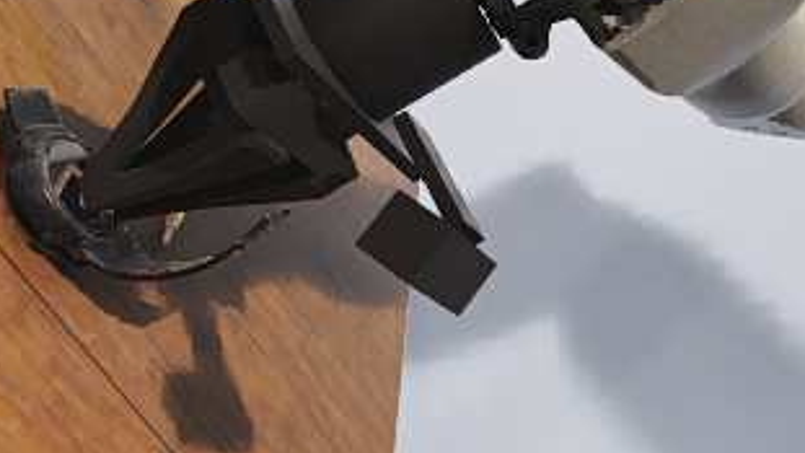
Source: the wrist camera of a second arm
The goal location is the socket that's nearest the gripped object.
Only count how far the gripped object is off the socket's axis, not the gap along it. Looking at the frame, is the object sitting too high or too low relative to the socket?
Too low

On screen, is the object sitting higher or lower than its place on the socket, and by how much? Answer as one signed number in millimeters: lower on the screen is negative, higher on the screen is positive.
-4 mm

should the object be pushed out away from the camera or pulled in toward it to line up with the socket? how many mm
pushed out away from the camera, 6 mm

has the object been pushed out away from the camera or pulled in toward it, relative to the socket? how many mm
pulled in toward the camera, 6 mm

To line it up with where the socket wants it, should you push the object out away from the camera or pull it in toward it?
Push out
